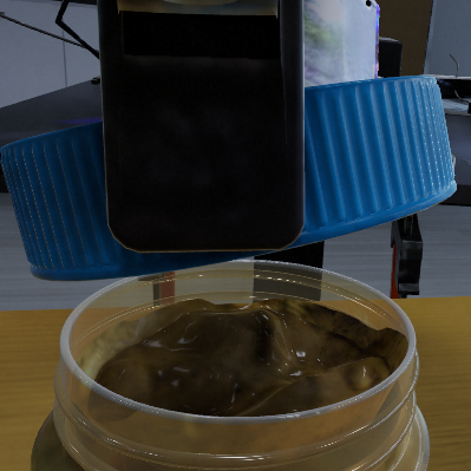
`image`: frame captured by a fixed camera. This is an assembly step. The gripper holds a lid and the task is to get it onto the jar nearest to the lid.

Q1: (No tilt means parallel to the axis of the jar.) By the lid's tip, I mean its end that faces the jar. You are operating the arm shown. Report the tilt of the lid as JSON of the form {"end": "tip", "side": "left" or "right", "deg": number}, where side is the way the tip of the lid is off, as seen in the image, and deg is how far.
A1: {"end": "tip", "side": "right", "deg": 15}

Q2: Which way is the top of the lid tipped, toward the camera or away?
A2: away

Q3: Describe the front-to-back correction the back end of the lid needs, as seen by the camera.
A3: Leaning toward the camera
